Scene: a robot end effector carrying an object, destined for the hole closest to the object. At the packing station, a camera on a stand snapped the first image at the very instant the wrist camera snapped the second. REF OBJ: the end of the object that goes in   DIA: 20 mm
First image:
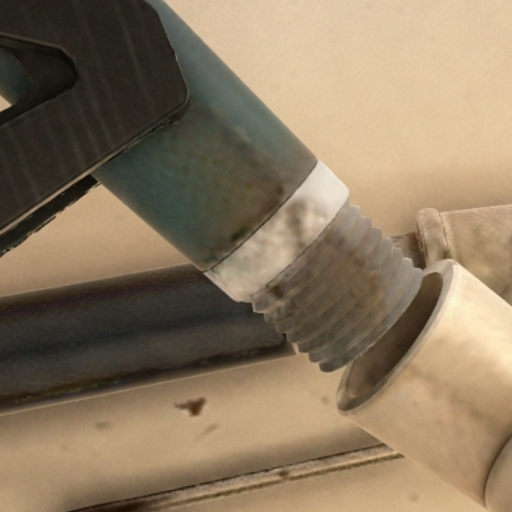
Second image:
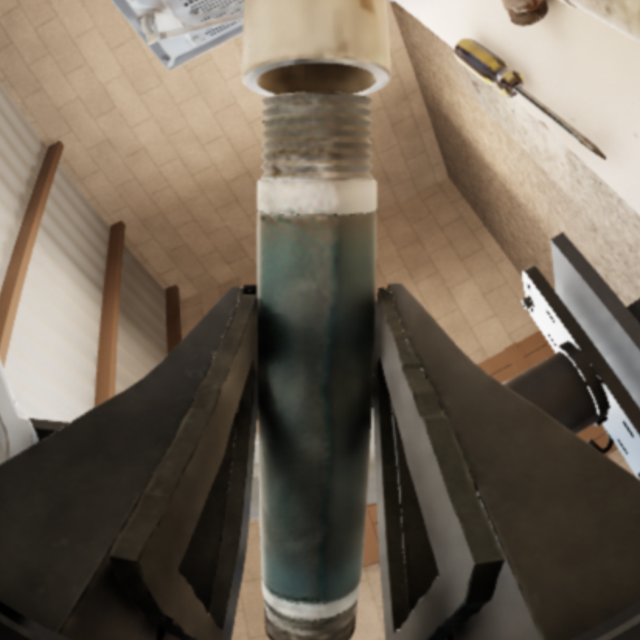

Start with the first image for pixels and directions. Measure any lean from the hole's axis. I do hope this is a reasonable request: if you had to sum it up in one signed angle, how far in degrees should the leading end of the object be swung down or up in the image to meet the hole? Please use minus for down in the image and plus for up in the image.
+8°
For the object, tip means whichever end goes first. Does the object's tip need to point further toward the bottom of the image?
No
